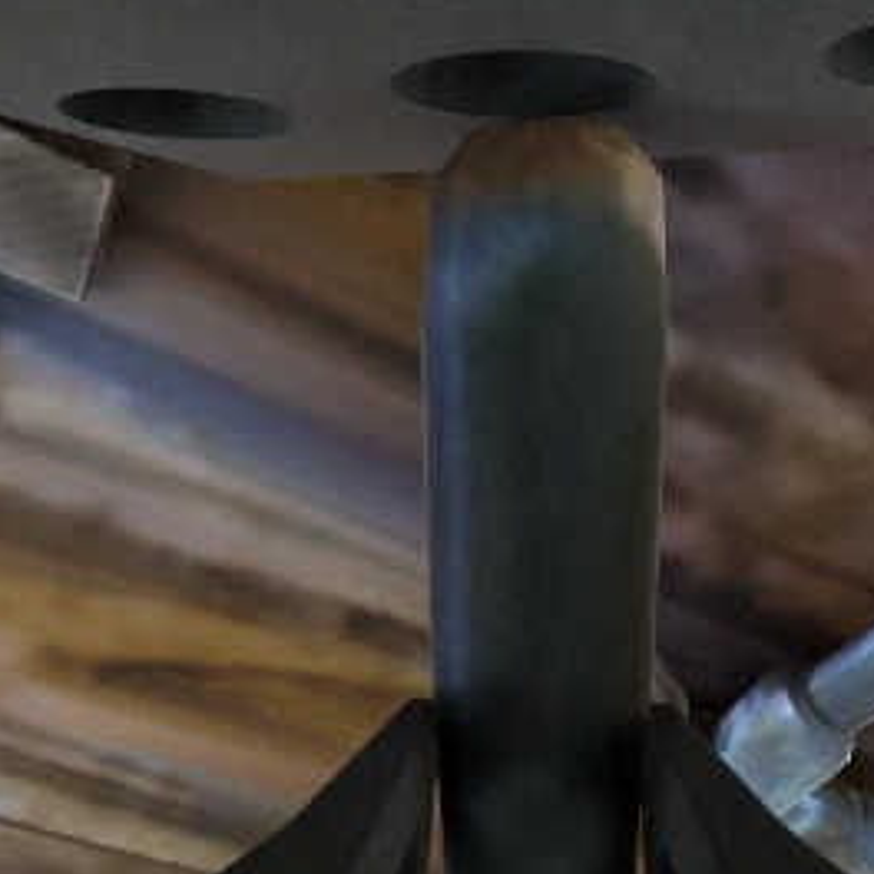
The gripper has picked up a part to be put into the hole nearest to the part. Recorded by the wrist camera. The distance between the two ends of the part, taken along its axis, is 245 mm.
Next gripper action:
Swing the part's tail end 2.1° to the far side, pivoting on its leading end. Move the part 2.5 mm left and 9.7 mm to the near side. Then slide it straight in.
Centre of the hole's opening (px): (523, 88)
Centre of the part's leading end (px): (545, 139)
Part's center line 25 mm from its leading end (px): (543, 360)
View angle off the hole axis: 75.0°
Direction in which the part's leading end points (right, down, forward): [0.01, -1.00, -0.08]
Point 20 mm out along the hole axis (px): (521, 286)
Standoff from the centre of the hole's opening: 2.9 mm
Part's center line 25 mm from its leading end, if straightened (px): (543, 360)
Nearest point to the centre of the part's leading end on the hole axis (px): (522, 117)
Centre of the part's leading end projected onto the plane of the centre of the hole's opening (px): (546, 113)
